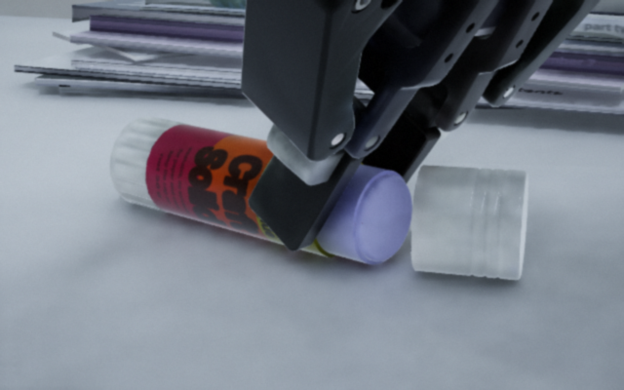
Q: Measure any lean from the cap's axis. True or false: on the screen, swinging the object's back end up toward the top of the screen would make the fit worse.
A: True
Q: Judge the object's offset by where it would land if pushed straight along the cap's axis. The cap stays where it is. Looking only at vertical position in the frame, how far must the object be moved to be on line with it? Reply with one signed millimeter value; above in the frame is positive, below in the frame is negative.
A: +1.0 mm
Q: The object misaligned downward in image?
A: Yes
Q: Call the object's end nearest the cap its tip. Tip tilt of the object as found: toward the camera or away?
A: As found, the tip is tilted 25° toward the camera.
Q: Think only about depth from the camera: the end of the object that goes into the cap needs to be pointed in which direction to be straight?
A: Away from the camera
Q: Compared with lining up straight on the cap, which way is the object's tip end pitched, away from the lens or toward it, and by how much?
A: Toward the lens, 25°
